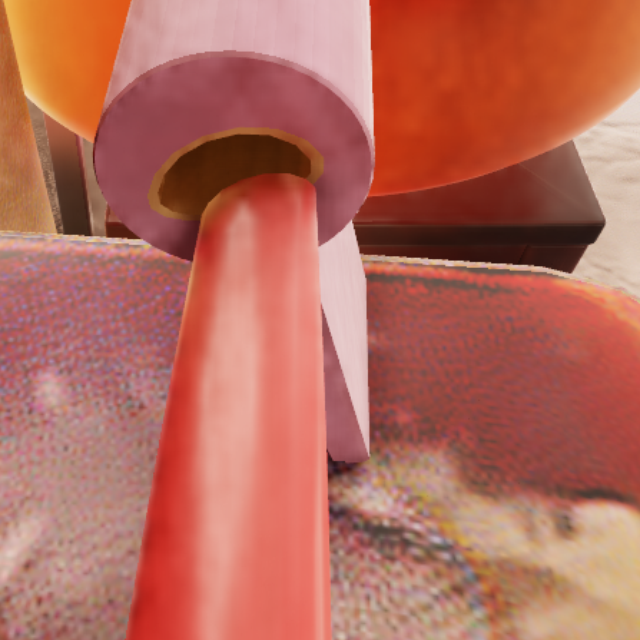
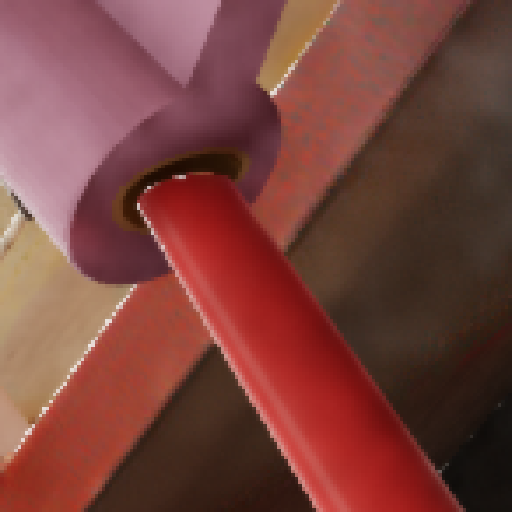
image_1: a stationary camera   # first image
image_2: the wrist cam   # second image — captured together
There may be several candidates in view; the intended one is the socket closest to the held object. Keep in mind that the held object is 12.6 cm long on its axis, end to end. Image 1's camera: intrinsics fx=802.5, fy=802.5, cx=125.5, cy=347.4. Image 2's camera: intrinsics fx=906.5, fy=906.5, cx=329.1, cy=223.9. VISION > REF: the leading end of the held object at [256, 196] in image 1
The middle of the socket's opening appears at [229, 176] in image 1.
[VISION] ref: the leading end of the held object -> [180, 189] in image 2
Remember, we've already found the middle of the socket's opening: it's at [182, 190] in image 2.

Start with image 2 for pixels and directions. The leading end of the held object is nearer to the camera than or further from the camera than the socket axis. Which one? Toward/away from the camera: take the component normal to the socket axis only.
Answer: nearer
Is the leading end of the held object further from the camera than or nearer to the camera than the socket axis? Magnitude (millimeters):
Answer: 4 mm nearer
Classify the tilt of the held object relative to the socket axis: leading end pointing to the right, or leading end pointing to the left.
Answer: right
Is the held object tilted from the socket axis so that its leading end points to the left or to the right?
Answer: right
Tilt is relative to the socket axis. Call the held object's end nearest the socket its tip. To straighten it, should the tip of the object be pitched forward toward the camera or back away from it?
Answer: The tip should be pitched back away from the camera.
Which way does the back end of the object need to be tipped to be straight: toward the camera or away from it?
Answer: The back end needs to be tipped toward the camera.
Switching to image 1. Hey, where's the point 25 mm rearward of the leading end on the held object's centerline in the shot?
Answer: [243, 342]
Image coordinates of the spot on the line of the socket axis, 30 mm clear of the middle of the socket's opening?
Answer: [204, 382]
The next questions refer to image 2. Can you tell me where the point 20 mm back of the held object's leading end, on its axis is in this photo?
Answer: [262, 312]
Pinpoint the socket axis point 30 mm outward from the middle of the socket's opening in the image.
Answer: [331, 348]
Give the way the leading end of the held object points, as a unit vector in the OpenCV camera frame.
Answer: [-0.55, -0.75, 0.38]
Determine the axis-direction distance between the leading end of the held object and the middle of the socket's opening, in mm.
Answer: 2
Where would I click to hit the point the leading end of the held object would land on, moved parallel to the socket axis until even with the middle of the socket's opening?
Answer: [171, 179]
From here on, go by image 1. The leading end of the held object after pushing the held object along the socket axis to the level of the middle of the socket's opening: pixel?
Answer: [256, 185]
